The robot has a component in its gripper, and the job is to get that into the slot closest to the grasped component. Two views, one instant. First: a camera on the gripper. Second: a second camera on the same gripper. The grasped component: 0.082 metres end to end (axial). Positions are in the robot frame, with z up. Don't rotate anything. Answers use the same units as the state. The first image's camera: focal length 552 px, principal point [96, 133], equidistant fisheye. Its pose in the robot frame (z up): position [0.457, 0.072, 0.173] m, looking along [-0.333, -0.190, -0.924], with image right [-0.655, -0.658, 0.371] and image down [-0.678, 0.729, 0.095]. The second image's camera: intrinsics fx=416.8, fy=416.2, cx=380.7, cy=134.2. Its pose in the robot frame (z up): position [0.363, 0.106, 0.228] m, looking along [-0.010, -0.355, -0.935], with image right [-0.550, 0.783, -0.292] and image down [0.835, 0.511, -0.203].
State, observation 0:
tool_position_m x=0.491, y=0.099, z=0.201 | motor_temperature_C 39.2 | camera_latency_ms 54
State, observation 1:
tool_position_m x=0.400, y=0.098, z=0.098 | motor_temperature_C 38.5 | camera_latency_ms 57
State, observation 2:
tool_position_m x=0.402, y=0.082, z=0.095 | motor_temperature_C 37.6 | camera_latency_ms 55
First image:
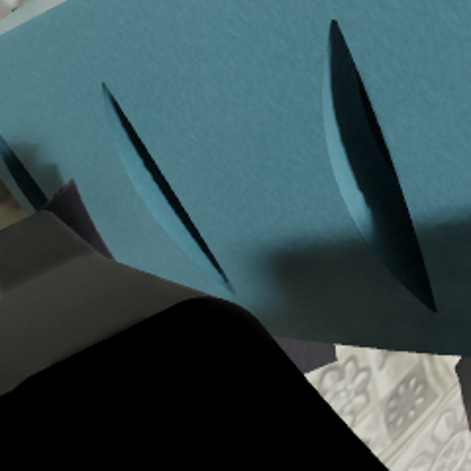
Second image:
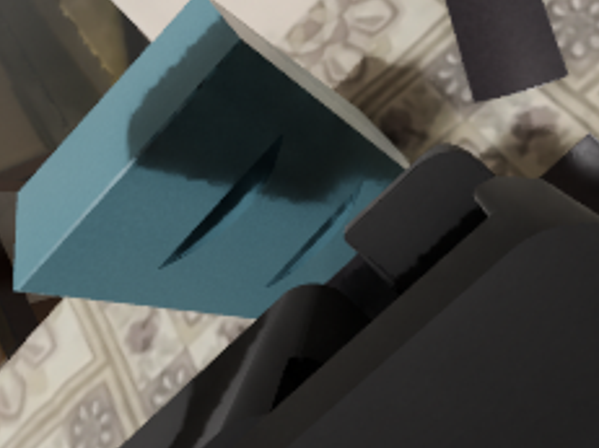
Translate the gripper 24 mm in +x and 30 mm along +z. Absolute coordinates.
x=0.426, y=0.082, z=0.125
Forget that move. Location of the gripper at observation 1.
x=0.400, y=0.098, z=0.098
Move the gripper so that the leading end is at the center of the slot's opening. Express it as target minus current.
x=0.006, y=-0.014, z=-0.003
